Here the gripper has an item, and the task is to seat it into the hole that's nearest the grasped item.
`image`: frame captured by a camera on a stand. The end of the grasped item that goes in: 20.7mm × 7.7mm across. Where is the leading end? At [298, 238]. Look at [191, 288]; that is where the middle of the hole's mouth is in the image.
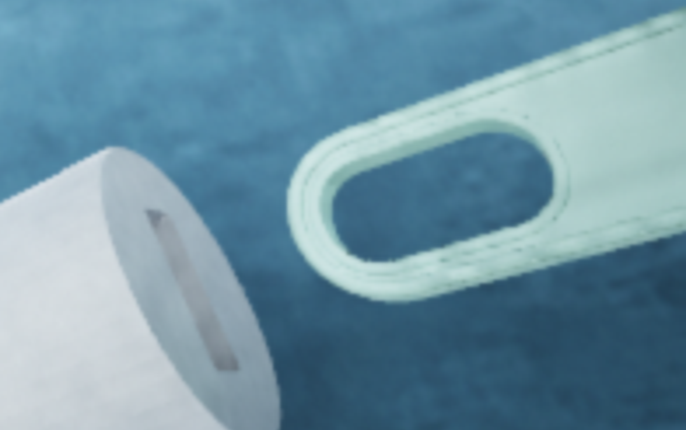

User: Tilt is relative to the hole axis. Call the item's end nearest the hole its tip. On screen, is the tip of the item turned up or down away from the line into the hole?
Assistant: up
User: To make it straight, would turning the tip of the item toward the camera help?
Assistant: No
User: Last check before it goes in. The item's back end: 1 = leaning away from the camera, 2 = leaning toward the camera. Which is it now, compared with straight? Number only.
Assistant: 1
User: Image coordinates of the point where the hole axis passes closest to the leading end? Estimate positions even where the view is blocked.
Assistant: [299, 241]
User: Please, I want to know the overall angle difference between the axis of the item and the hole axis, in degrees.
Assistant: 8
